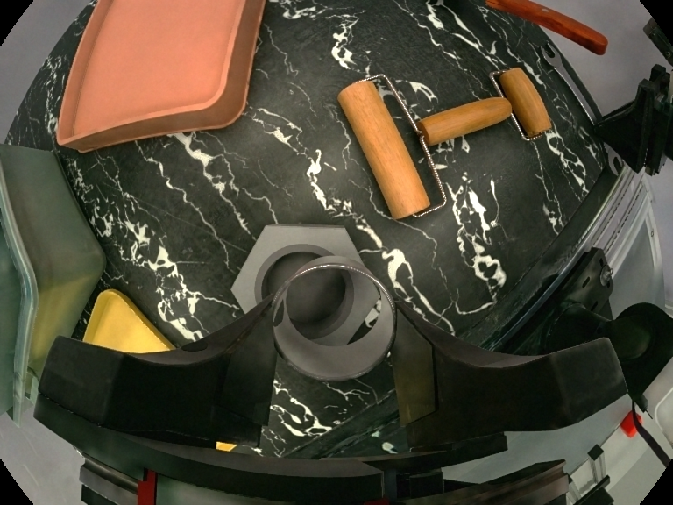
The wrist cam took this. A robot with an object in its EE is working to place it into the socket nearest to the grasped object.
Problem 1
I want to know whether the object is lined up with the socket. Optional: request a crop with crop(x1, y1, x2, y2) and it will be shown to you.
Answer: crop(220, 160, 470, 410)
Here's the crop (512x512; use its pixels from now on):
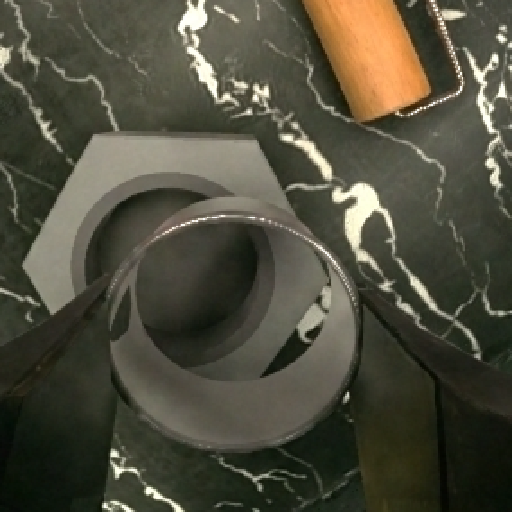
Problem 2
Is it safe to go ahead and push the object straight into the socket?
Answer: Not yet. Shift the object 19.9 mm to the left and 7.1 mm away from the viewer. Then guide it straight in.
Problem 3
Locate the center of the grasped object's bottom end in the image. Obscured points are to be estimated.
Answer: [232, 294]
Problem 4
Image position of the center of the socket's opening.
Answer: [170, 275]
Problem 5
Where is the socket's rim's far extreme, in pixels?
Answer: [154, 353]
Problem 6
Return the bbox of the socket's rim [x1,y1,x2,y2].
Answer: [84, 187, 259, 355]
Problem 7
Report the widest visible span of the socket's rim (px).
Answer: 176 px
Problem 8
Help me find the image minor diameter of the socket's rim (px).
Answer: 165 px
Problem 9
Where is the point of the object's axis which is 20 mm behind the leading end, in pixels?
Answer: [232, 320]
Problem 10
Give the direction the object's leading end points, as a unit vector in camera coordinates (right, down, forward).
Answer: [-0.01, -0.14, 0.99]
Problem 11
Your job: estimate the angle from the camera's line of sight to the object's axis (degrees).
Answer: 19°
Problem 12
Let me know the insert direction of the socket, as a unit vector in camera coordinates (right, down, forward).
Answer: [0.00, -0.14, 0.99]
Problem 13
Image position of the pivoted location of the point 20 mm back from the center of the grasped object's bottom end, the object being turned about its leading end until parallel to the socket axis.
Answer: [232, 320]
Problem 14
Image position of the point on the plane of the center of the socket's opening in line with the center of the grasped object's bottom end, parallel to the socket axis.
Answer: [233, 268]
